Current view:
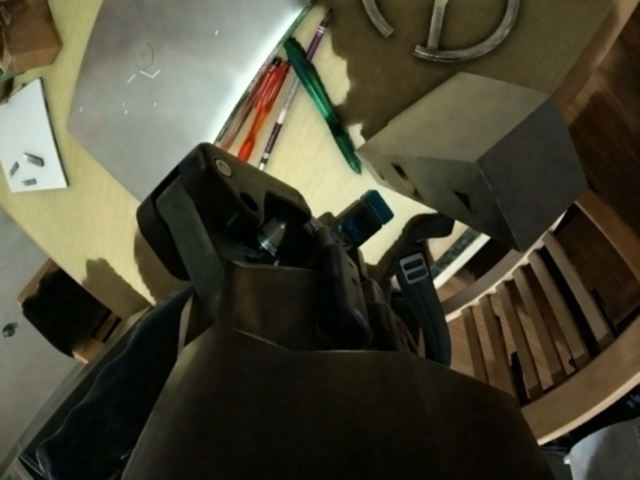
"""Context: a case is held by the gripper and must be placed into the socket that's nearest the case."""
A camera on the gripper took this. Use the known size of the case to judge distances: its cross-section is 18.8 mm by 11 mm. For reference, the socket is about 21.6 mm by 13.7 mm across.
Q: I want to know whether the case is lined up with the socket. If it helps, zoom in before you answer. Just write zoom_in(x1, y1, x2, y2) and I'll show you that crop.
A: zoom_in(290, 140, 430, 280)
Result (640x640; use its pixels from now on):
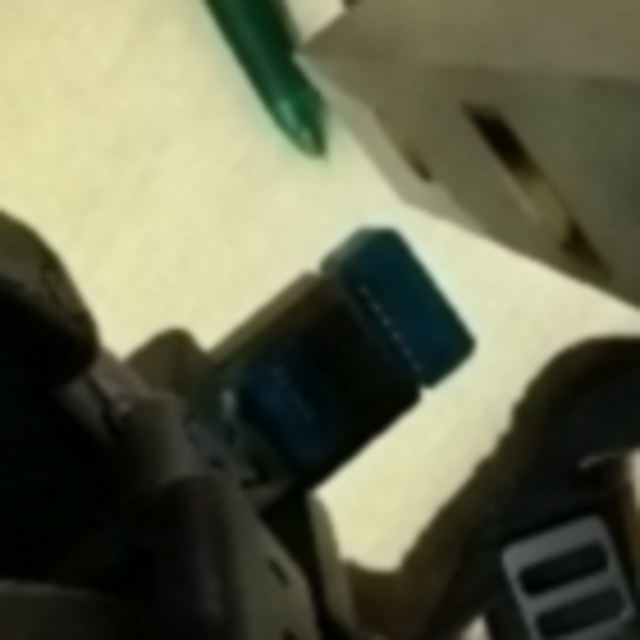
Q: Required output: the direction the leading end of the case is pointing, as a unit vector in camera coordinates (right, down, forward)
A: [0.77, -0.64, 0.04]
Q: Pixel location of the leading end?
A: (425, 283)
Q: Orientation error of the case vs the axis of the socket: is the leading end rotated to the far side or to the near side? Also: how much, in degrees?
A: Far side, 9 deg
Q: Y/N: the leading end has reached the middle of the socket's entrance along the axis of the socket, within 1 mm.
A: No
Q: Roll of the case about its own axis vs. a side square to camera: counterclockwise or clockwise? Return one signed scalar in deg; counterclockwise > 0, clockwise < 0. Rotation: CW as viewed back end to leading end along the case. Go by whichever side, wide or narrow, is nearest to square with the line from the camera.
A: -16
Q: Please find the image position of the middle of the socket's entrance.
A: (536, 189)
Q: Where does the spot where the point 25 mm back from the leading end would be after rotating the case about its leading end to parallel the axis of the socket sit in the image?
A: (260, 414)
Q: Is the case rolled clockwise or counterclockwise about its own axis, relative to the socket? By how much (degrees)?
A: Counterclockwise, 1 deg
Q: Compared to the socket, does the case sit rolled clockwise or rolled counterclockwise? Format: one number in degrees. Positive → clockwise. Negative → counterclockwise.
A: -1
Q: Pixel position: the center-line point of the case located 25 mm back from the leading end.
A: (264, 416)
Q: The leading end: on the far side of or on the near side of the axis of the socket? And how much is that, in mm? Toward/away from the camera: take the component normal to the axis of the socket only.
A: Hard to tell from this view: somewhere between 2.0 mm to the near side and 9.0 mm to the far side. I'd look again from closer, or from another side.
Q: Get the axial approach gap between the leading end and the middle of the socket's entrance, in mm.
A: 17.7 mm
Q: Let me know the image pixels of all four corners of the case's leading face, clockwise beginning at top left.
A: (365, 220), (397, 221), (486, 348), (450, 340)
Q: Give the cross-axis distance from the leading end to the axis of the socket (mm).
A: 0.5 mm
